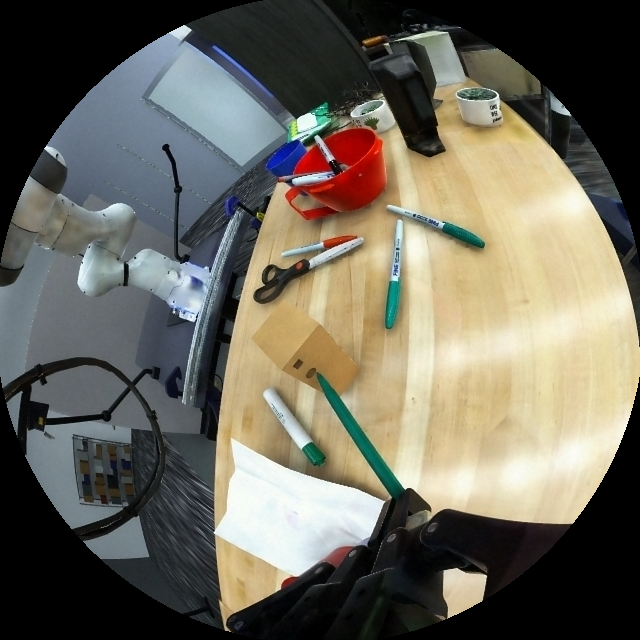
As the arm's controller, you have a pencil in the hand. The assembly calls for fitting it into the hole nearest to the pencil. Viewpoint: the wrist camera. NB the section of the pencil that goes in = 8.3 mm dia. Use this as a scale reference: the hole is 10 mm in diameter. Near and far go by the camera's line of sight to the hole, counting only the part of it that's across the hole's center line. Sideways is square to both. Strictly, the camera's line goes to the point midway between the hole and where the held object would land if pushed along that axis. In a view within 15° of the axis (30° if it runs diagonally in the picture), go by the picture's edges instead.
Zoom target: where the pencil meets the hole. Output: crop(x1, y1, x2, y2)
crop(260, 320, 360, 420)
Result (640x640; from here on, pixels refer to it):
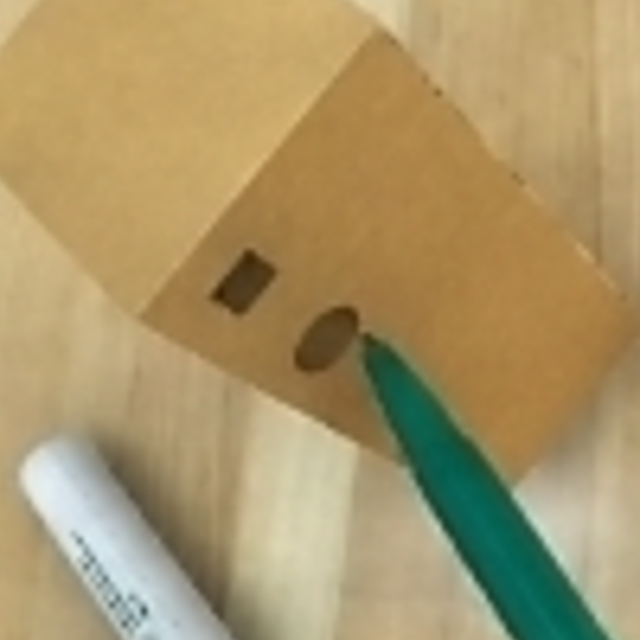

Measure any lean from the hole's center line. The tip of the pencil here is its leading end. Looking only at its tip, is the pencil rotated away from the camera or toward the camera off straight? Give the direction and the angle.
Away from the camera, 7°

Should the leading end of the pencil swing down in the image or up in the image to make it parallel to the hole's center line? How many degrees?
Down, 14°

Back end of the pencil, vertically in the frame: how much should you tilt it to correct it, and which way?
14°, up
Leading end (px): x=363, y=332
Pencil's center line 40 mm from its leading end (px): x=525, y=585
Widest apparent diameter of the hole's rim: 83 px
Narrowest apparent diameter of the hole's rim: 45 px
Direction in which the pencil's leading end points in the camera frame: [-0.43, -0.51, 0.74]
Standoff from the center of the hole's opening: 2.8 mm
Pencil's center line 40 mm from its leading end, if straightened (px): x=605, y=534
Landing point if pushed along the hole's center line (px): x=348, y=320
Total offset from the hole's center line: 3.5 mm
